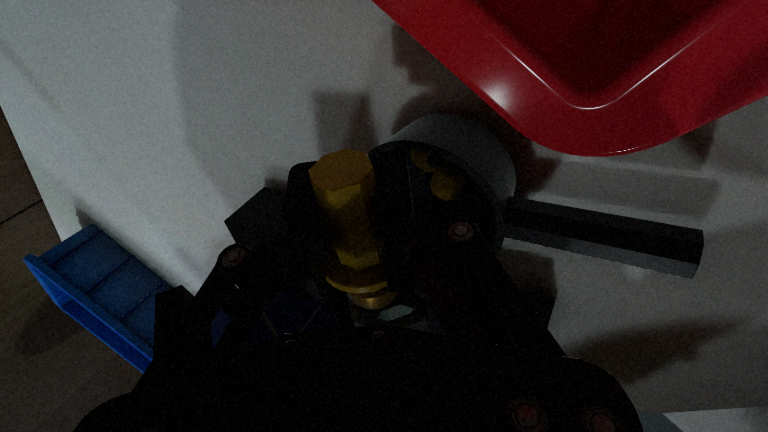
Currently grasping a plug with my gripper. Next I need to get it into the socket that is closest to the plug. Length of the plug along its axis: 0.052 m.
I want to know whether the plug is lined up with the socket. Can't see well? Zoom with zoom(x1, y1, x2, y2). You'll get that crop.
zoom(220, 120, 500, 400)
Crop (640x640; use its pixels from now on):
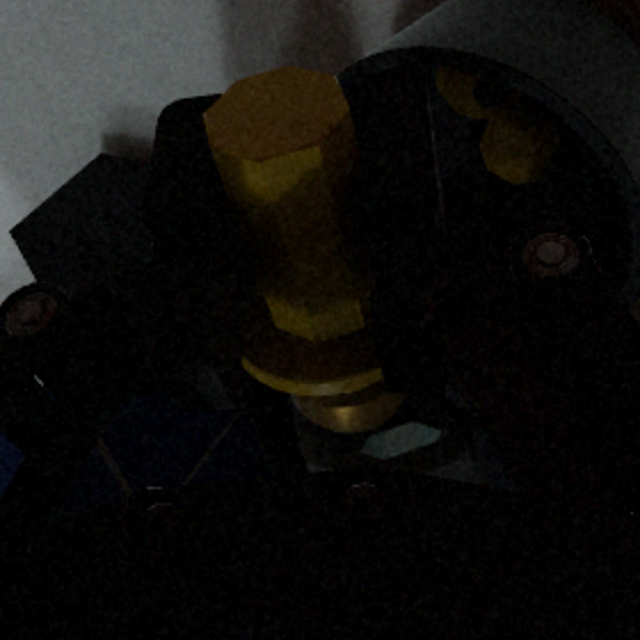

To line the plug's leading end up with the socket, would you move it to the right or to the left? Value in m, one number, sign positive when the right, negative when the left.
0.004

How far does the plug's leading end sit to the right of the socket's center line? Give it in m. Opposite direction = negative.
-0.004

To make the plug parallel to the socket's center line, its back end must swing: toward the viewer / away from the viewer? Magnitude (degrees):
Away, 6 degrees

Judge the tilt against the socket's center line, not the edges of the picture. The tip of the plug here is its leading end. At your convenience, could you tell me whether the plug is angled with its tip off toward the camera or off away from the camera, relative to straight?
Away
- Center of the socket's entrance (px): [388, 397]
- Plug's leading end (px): [355, 389]
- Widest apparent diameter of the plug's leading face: 110 px
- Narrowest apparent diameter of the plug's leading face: 90 px
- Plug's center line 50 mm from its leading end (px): [278, 124]
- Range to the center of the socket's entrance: 13.8 cm
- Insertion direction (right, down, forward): [0.17, 0.77, 0.62]
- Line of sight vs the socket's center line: 41 degrees
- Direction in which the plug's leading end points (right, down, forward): [0.15, 0.70, 0.70]
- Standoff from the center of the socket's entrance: 0.004 m
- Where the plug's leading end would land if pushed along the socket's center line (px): [360, 406]
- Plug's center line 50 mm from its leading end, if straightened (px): [273, 97]
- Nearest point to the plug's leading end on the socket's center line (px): [384, 379]
